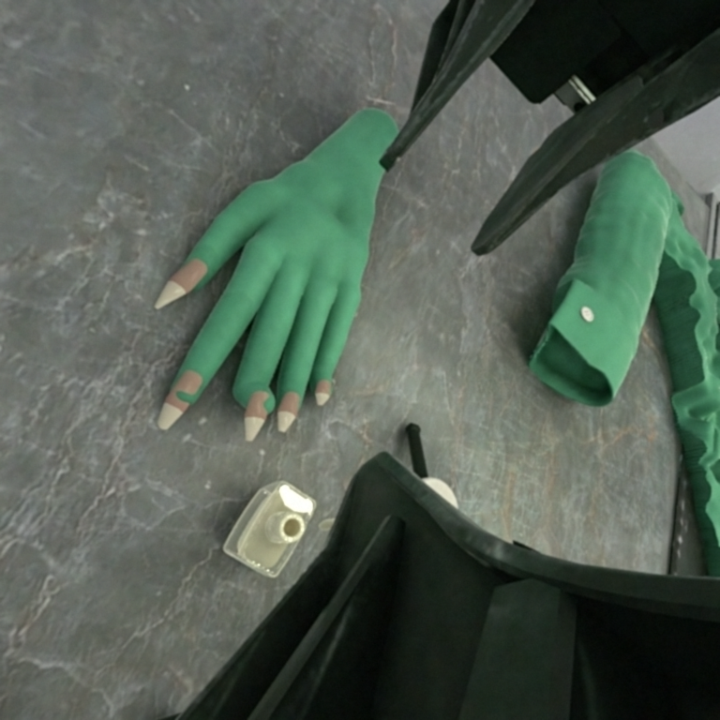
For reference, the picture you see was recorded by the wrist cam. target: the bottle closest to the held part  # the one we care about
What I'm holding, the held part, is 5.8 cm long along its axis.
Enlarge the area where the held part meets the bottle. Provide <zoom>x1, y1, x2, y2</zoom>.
<zoom>230, 460, 330, 560</zoom>
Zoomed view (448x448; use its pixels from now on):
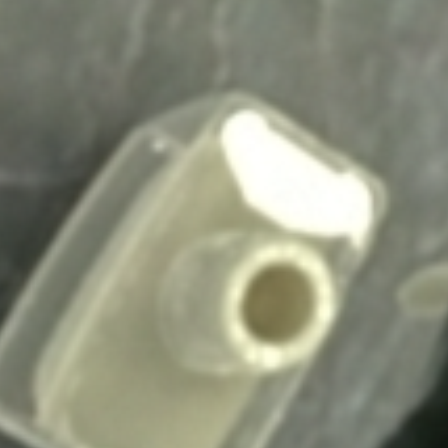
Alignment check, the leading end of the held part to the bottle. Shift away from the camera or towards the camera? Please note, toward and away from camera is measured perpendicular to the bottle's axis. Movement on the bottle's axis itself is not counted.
Away
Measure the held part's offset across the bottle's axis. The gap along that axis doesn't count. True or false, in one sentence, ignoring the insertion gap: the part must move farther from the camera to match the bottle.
True, it must move farther from the camera.
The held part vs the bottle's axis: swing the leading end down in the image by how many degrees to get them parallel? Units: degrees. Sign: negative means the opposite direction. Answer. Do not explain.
-3
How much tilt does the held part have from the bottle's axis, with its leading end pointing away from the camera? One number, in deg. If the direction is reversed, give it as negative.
-3
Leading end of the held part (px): (412, 293)
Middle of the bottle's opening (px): (278, 303)
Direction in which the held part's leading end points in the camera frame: [-0.55, 0.34, 0.77]
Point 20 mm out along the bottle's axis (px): (373, 302)
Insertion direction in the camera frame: [-0.50, 0.29, 0.81]
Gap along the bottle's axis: 30.8 mm
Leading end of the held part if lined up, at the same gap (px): (433, 302)
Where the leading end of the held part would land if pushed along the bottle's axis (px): (259, 295)
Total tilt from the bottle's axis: 5 degrees
